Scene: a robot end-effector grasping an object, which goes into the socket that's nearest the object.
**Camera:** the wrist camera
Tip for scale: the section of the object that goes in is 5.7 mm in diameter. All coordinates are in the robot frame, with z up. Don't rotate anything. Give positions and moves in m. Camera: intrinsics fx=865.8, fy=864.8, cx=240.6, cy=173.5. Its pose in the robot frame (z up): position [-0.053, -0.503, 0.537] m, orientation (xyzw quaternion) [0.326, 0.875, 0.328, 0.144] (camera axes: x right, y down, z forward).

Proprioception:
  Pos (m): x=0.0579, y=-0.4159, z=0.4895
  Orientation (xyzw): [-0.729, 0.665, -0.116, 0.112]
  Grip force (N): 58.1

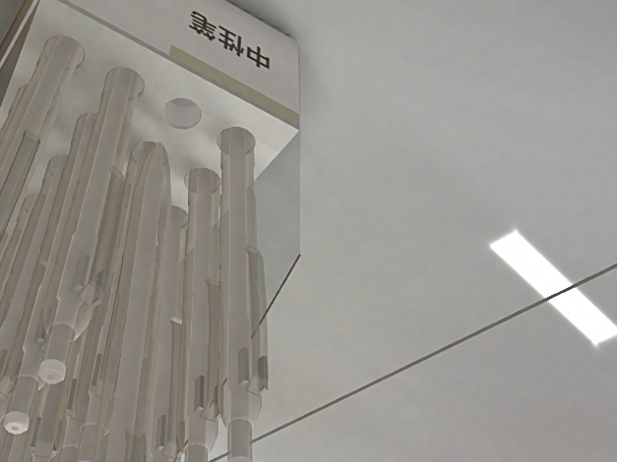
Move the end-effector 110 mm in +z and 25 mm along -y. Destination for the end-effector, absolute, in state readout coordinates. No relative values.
x=0.0579, y=-0.4409, z=0.5995
